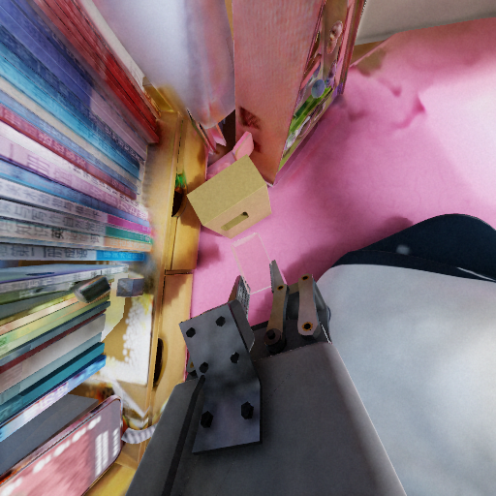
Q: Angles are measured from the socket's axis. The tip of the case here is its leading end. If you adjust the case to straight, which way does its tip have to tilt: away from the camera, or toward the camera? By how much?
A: Toward the camera, 6 degrees
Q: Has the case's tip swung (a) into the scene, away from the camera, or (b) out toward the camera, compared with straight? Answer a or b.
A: a
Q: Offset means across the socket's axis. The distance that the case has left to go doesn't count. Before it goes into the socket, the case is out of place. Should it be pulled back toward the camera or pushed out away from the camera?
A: Pushed out
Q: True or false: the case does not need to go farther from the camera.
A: False
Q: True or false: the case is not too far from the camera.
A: True
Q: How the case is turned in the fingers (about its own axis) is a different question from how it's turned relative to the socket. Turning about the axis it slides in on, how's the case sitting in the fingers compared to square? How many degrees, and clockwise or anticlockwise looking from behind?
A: 8 degrees clockwise
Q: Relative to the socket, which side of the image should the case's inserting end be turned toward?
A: Left
